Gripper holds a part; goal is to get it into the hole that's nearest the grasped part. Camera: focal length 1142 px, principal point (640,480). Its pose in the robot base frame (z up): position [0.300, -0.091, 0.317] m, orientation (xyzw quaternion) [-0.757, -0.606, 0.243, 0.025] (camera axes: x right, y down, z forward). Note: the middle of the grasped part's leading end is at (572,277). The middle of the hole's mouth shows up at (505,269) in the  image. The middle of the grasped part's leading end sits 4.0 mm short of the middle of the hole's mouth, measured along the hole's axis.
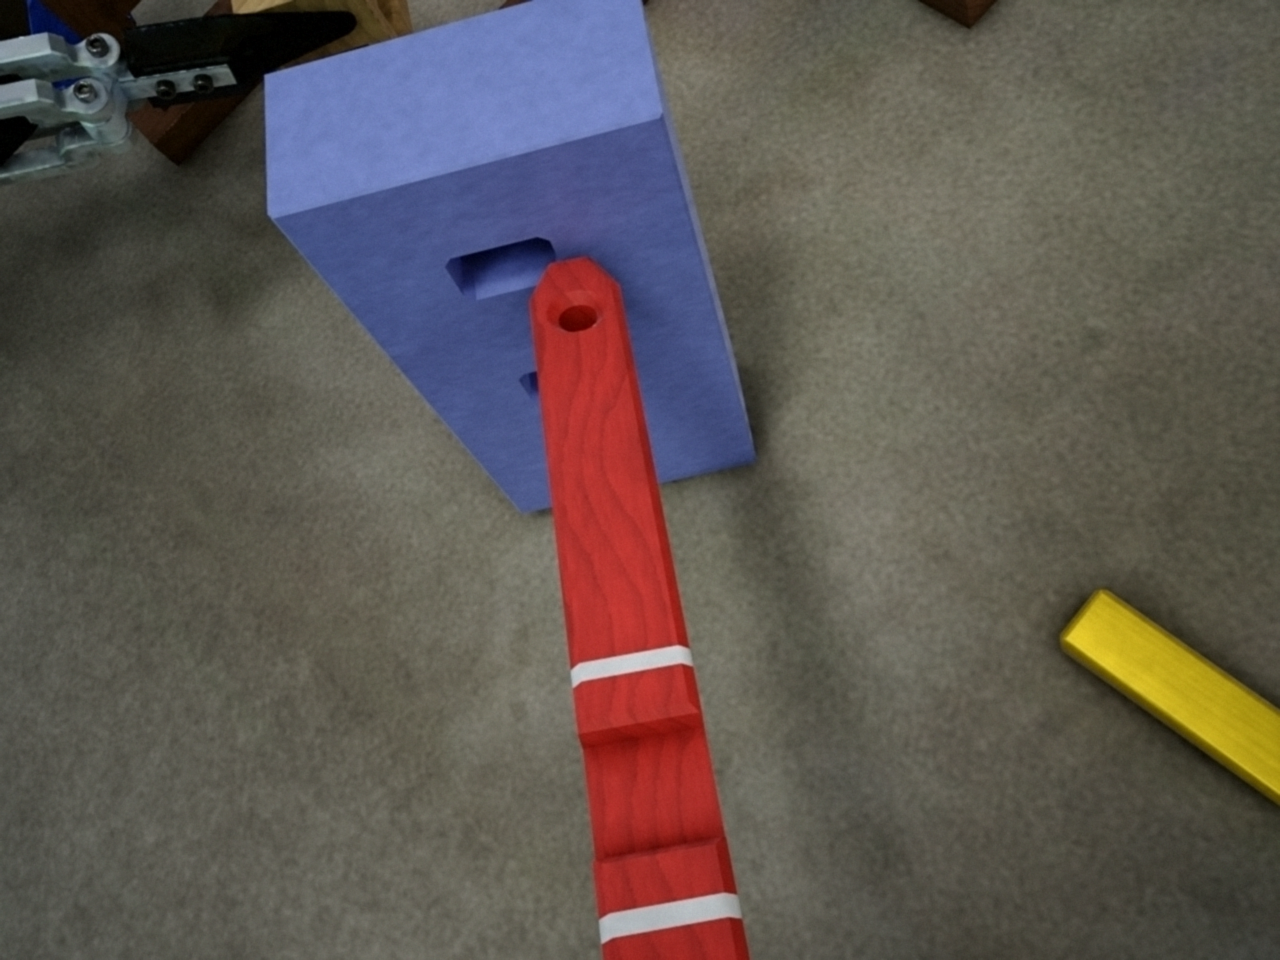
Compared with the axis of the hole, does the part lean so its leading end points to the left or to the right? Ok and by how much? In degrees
0°
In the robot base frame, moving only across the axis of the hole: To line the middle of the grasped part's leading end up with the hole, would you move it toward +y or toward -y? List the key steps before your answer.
Move to the right ≈ -13.3 mm, along [0.00, 0.94, -0.34]
Move further from the camera ≈ 0.0 mm, along [0.00, -0.34, -0.94]
y: -13.3 × 0.94 + 0.0 × -0.34 = -12.5 mm
So: -y
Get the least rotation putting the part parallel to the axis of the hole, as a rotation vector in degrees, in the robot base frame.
[0, 16, -5]
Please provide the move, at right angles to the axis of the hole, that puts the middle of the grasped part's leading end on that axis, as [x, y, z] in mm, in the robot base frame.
[0.0, -12.5, 4.6]
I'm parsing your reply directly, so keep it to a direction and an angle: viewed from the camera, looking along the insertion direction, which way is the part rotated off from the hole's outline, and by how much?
clockwise 7°
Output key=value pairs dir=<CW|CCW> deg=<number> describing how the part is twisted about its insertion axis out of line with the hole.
dir=CW deg=7
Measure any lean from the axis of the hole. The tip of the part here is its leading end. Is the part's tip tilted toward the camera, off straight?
No.
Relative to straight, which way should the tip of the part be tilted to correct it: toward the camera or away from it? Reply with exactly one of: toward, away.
toward
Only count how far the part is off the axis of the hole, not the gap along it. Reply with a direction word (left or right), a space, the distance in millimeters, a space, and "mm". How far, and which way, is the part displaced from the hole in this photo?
right 13.3 mm
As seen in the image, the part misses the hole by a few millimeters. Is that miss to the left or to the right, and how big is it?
To the right, 13.3 mm
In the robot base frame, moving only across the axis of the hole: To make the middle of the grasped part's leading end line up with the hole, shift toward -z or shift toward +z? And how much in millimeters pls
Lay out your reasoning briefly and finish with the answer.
Move to the right ≈ -13.3 mm, along [0.00, 0.94, -0.34]
Move further from the camera ≈ 0.0 mm, along [0.00, -0.34, -0.94]
z: -13.3 × -0.34 + 0.0 × -0.94 = 4.5 mm
So: 4.5 mm +z
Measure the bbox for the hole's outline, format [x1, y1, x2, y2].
[440, 234, 567, 302]
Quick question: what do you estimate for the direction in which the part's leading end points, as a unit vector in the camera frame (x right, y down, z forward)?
[-0.14, -0.75, 0.64]
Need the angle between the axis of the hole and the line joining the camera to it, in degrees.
55
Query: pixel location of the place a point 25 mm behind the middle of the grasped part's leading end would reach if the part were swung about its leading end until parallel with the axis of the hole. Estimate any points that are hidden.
(588,384)
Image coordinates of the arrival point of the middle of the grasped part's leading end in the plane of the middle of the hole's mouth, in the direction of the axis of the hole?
(570,261)
